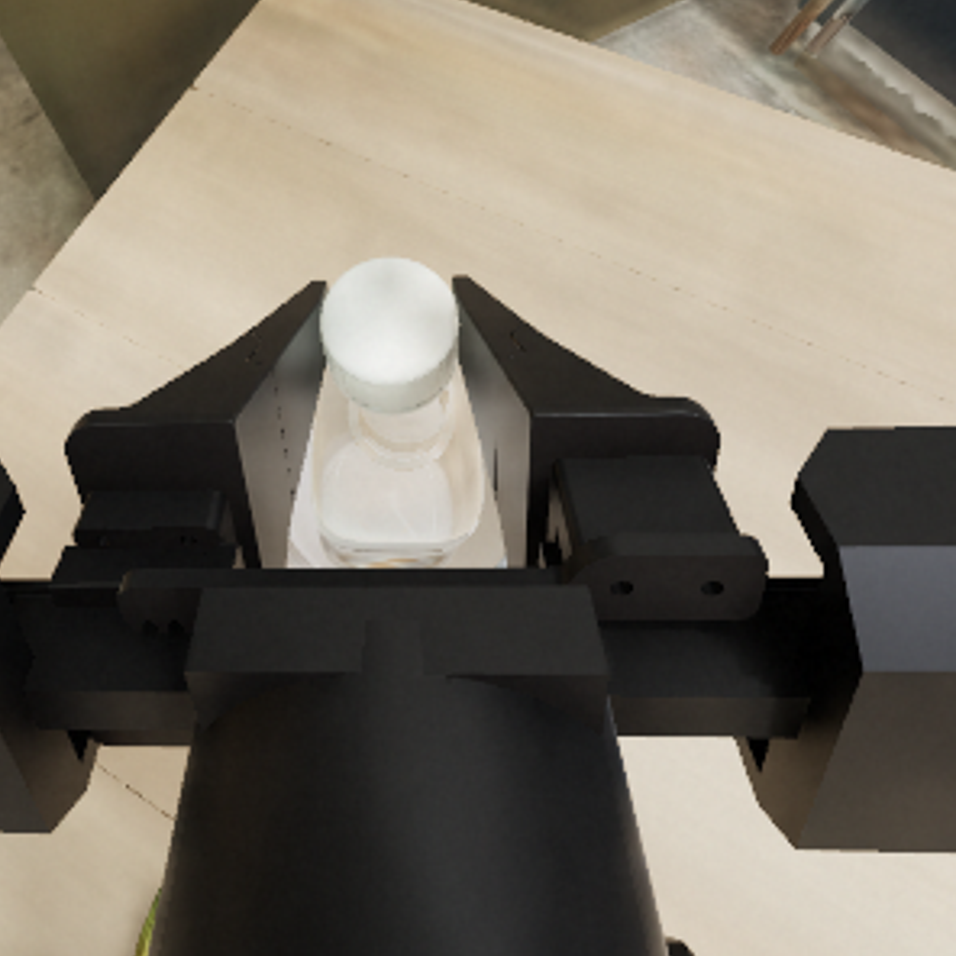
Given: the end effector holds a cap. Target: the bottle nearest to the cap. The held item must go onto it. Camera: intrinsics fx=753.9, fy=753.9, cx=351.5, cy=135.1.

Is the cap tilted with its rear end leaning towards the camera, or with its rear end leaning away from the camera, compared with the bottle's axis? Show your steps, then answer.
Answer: If it were straight, the cap would be seen about 19° from end-on
It's seen about 24° from end-on
Its rear end leans 24 - 19 = 5° away from the camera, so its bottom points towards the camera
Final answer: away
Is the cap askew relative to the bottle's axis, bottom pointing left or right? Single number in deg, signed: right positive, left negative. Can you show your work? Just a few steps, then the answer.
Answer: Bottom at (392, 350)
10 mm back along its center line: (390, 333)
If it were straight, that would be at (393, 336)
The difference has a component of 4.1 px left
At about 4.21 px/mm, that's 4.1 / 4.21 = 1.0 mm
Its rear end leans asin(1.0 / 10) = 6° that way, so its bottom points right
Final answer: +6
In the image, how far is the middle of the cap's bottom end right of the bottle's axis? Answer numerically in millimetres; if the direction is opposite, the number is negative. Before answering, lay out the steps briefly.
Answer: Bottom at (392, 350), bottle at (405, 392)
Gap along the axis ≈ 12.8 mm
Pushed straight on, it lands at (390, 366)
Its miss has a component of 18.4 px left
Scale that way ≈ 3.87 px/mm
Offset = 18.4 / 3.87 = 4.8 mm
Final answer: -4.8
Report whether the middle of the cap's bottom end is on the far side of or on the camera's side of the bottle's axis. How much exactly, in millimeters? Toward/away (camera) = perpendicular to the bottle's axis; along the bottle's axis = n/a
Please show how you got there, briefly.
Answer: Bottom at (392, 350), bottle at (405, 392)
Gap along the axis ≈ 12.8 mm
Pushed straight on, it lands at (390, 366)
Its miss has a component of 22.7 px away from the camera
Scale that way ≈ 3.85 px/mm
Offset = 22.7 / 3.85 = 5.9 mm
Final answer: far side, 5.9 mm
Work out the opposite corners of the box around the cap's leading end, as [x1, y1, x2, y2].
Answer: [327, 292, 457, 416]
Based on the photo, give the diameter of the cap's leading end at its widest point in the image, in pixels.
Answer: 130 px
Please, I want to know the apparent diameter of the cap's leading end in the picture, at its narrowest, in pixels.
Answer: 123 px
